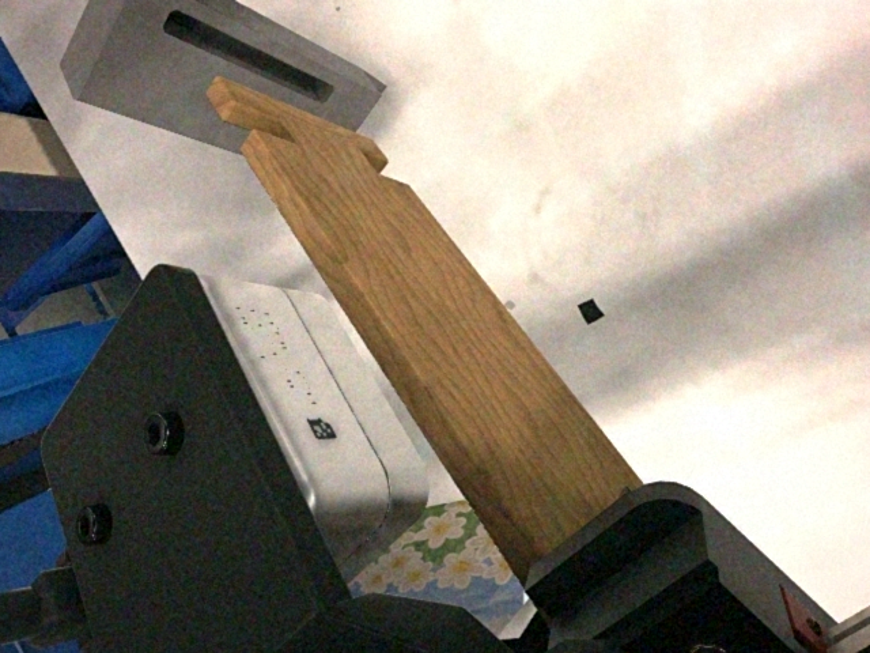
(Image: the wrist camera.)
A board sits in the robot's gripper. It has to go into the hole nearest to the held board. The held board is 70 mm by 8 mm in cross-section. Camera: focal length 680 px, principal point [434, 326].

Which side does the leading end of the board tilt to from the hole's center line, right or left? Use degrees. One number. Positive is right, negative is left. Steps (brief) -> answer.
Leading end at [297, 118]
50 mm back along its center line: [370, 219]
If it were straight, that would be at [363, 218]
The difference has a component of 5.6 px right
At about 3.33 px/mm, that's 5.6 / 3.33 = 1.7 mm
Its back end leans asin(1.7 / 50) = 2° that way, so its leading end points left
=> -2
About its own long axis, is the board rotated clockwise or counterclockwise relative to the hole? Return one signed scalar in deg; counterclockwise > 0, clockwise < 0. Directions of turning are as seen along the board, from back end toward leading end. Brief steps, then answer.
Across its leading end, its midline runs from [291, 128] to [304, 109]
Matched to the hole, that would run from [291, 128] to [303, 109]
So it's rolled about 1° clockwise
=> -1
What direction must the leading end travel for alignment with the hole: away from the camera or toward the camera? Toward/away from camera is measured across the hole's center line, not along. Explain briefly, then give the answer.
Leading end at [297, 118], hole at [257, 61]
Gap along the axis ≈ 37.3 mm
Pushed straight in, it lands at [257, 57]
Its miss has a component of 4.1 px toward the camera
Scale that way ≈ 2.46 px/mm
Offset = 4.1 / 2.46 = 1.7 mm
=> Away
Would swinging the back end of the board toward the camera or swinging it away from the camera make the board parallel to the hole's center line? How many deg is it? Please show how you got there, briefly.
Leading end at [297, 118]
50 mm back along its center line: [370, 219]
If it were straight, that would be at [363, 218]
The difference has a component of 5.7 px away from the camera
At about 2.12 px/mm, that's 5.7 / 2.12 = 2.7 mm
Its back end leans asin(2.7 / 50) = 3° that way, so its leading end points toward the camera
=> 3° toward
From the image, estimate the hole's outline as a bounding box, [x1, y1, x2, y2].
[162, 10, 333, 102]
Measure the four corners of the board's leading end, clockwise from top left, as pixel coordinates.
[214, 71], [373, 138], [360, 155], [201, 94]
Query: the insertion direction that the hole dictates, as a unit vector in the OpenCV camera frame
[-0.49, -0.74, 0.47]
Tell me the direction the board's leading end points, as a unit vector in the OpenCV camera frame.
[-0.53, -0.74, 0.42]
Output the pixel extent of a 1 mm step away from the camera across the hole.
2.4
